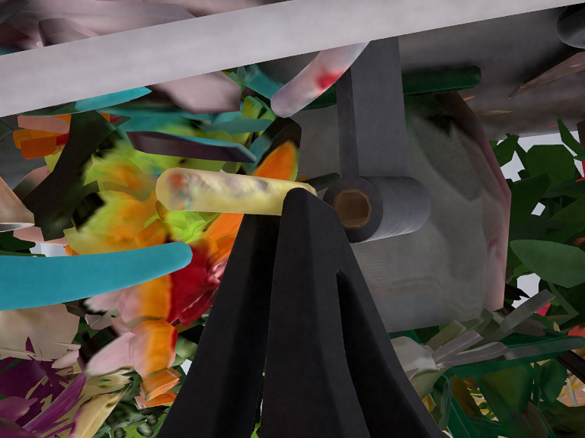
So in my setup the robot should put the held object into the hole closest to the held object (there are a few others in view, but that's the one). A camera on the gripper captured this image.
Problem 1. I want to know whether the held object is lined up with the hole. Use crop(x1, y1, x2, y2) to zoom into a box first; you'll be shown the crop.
crop(220, 80, 430, 290)
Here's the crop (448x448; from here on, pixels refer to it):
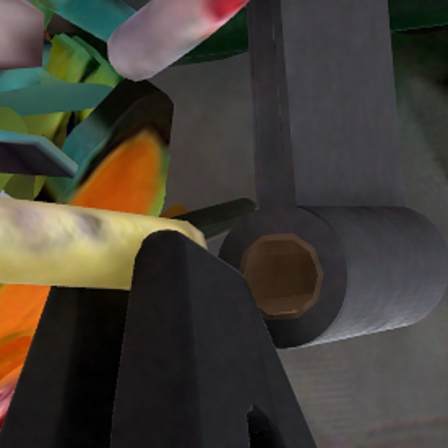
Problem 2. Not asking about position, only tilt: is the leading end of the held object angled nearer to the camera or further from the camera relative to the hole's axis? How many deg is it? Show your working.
If it were straight, the held object would be seen about 28° from end-on
It's seen about 36° from end-on
Its tail end leans 36 - 28 = 8° further from the camera, so its leading end points nearer to the camera
=> nearer, 8°
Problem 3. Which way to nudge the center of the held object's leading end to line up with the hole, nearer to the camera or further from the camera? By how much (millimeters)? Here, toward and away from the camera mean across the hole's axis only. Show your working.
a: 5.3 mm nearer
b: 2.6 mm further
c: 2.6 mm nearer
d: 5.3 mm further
Leading end at (190,258), hole at (279,276)
Gap along the axis ≈ 12.7 mm
Pushed straight in, it lands at (252,254)
Its miss has a component of 25.2 px further from the camera
Scale that way ≈ 9.55 px/mm
Offset = 25.2 / 9.55 = 2.6 mm
=> c
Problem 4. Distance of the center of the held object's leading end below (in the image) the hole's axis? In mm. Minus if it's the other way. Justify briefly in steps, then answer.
Leading end at (190,258), hole at (279,276)
Gap along the axis ≈ 12.7 mm
Pushed straight in, it lands at (252,254)
Its miss has a component of 24.2 px toward the top of the picture
Scale that way ≈ 10.49 px/mm
Offset = 24.2 / 10.49 = 2.3 mm
=> -2.3
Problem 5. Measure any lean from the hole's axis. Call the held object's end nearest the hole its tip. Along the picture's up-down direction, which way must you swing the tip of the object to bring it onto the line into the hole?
Upward
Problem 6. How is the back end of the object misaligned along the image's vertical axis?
Tilted up
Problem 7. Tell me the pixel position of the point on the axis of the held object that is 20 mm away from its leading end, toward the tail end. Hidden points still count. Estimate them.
(39,245)
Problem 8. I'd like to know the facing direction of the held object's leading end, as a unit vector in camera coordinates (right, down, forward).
[0.60, 0.03, 0.80]
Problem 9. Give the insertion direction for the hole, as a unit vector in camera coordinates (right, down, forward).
[0.49, -0.05, 0.87]
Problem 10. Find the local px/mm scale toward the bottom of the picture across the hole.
10.5
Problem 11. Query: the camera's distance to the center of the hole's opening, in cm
13.5 cm
